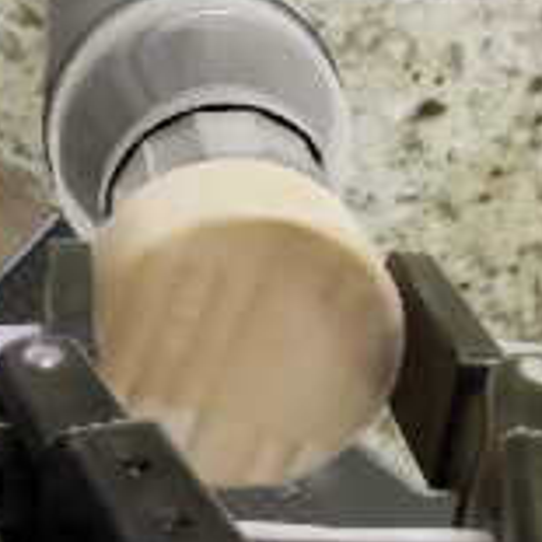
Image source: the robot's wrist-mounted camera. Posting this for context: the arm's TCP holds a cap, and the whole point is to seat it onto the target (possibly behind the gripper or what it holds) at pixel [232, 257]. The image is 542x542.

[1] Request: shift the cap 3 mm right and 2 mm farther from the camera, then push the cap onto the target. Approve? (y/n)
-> No. Swing the cap's rear end 3 deg farther from the camera, pivoting on its leading end. Then make that move, and push it straight on.
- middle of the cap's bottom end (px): [223, 294]
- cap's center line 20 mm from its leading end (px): [241, 351]
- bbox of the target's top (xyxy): [117, 151, 348, 354]
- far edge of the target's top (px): [258, 350]
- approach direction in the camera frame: [0.00, -0.51, 0.86]
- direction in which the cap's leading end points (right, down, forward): [0.01, -0.45, 0.89]
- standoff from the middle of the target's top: 15 mm
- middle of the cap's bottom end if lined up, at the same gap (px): [244, 297]
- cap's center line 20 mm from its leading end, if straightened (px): [241, 357]
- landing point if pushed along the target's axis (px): [212, 254]
